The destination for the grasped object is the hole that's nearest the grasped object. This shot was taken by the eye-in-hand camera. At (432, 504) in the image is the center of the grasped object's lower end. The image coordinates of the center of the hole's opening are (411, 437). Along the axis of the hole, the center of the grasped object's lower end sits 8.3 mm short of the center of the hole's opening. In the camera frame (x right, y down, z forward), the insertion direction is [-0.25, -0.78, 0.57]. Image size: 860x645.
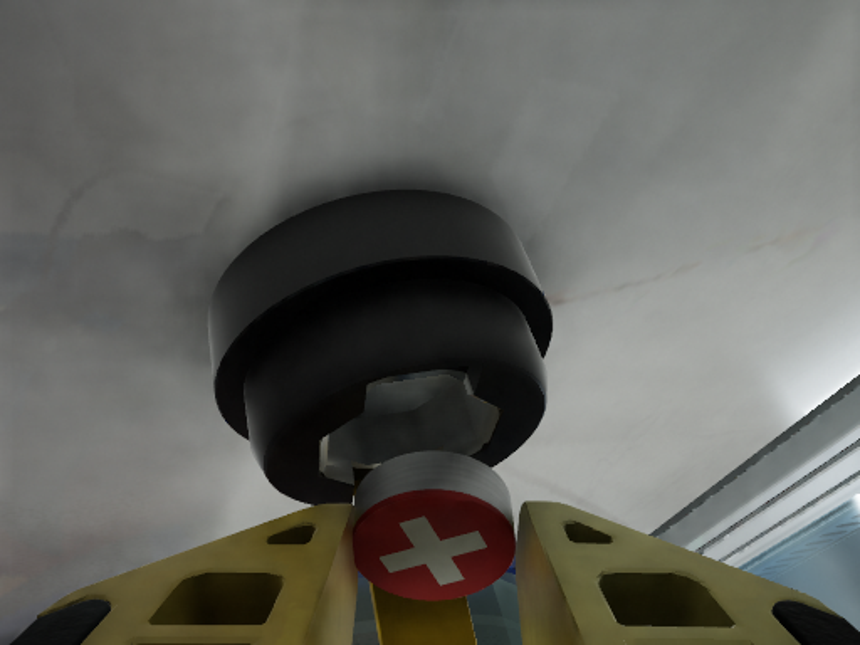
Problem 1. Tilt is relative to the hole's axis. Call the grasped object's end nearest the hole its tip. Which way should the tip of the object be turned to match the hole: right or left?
Left

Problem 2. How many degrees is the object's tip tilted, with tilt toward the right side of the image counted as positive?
12°

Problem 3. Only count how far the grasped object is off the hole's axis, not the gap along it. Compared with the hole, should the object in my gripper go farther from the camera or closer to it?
It should go closer to the camera.

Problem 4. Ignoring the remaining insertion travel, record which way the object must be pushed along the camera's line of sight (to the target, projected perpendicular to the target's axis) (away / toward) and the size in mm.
Toward, 5.3 mm

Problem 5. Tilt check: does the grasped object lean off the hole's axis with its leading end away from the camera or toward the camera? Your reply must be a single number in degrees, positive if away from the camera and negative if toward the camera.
+20

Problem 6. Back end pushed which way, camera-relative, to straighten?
Away from the camera.

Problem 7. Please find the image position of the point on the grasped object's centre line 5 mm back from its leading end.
(432, 533)

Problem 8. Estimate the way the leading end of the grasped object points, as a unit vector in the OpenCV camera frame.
[0.00, -0.57, 0.82]

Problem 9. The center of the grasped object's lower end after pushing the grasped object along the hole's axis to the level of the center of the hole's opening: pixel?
(418, 452)
